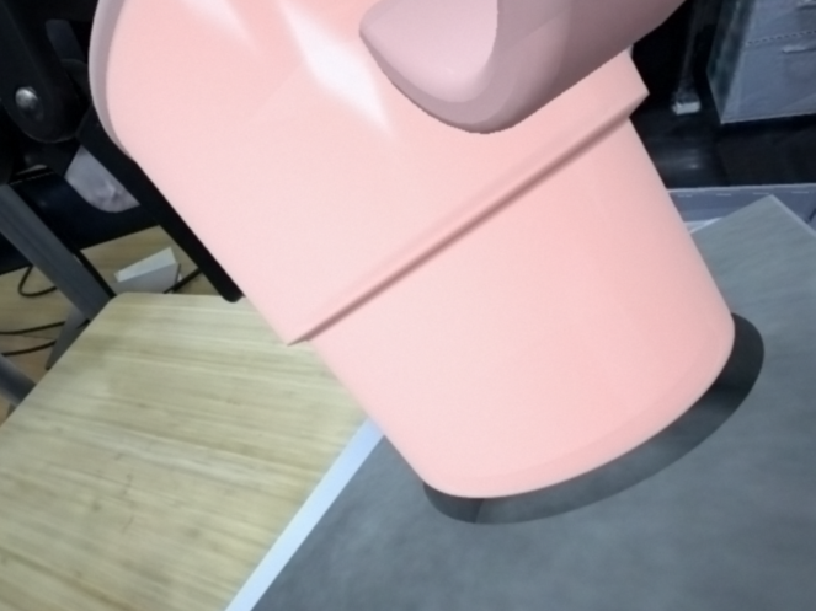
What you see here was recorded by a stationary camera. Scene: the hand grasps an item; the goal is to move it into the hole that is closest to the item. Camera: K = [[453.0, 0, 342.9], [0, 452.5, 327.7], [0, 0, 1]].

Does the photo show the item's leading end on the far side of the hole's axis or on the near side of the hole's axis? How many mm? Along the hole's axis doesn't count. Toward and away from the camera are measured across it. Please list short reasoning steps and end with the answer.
Leading end at [552, 394], hole at [559, 402]
Gap along the axis ≈ 2.8 mm
Pushed straight in, it lands at [563, 409]
Its miss has a component of 7.8 px to the near side
Scale that way ≈ 2.88 px/mm
Offset = 7.8 / 2.88 = 2.7 mm
Answer: 2.7 mm to the near side
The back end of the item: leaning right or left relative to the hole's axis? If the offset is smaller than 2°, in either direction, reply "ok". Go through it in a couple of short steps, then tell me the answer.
Leading end at [552, 394]
50 mm back along its center line: [362, 116]
If it were straight, that would be at [360, 119]
The difference has a component of 3.4 px right
At about 7.19 px/mm, that's 3.4 / 7.19 = 0.5 mm
Its back end leans asin(0.5 / 50) = 1° that way, so its leading end points left
Answer: ok
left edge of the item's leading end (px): [422, 464]
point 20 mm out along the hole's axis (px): [487, 298]
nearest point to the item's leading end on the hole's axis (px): [549, 388]
